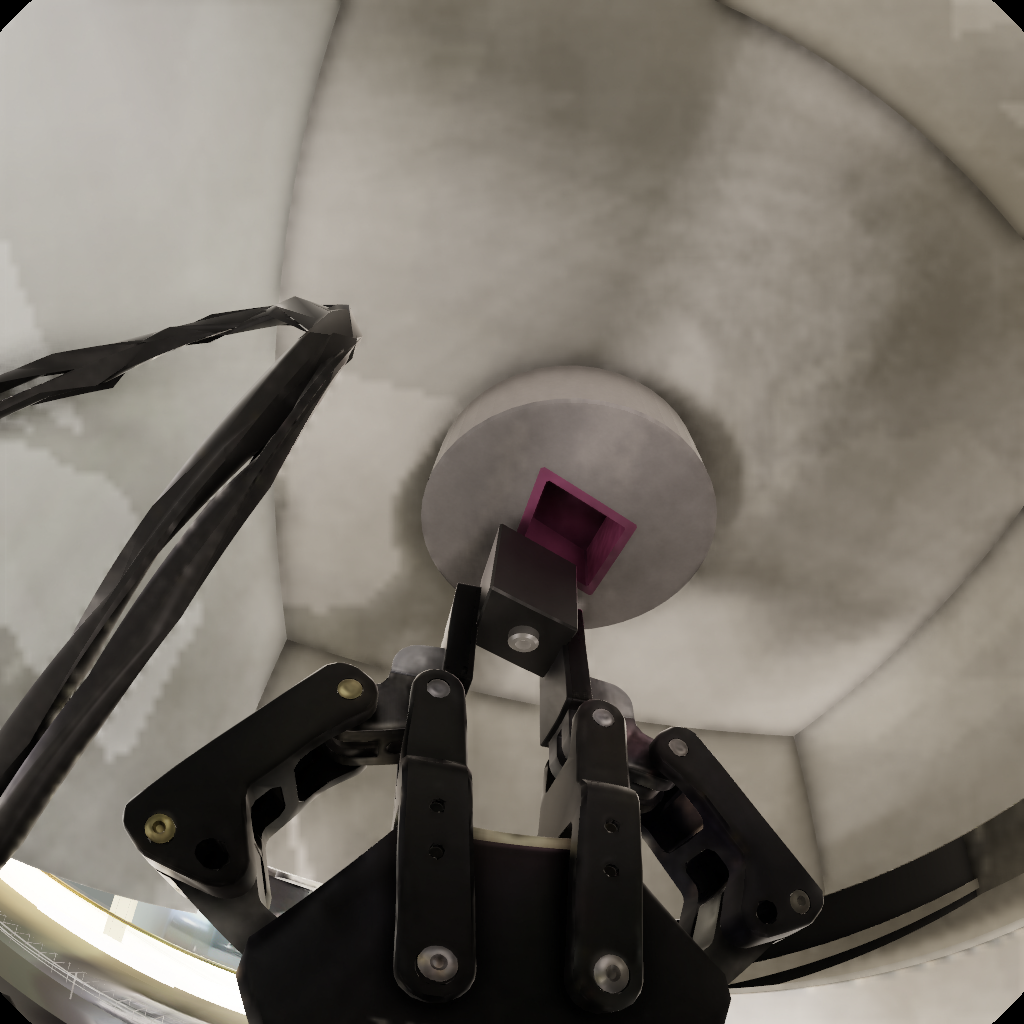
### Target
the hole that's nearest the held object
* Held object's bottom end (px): (525, 572)
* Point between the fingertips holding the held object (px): (512, 621)
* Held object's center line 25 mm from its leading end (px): (519, 638)
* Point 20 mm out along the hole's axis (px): (570, 588)
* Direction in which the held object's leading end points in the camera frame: [0.08, -0.60, 0.79]
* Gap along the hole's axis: 4.2 mm
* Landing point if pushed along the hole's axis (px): (526, 562)
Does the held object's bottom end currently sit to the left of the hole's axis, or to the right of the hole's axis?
Left
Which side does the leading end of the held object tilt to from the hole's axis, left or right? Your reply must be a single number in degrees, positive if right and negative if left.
0
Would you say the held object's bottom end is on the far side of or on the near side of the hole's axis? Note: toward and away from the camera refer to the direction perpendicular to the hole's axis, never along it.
Far side
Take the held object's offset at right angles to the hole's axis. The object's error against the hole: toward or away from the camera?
Away
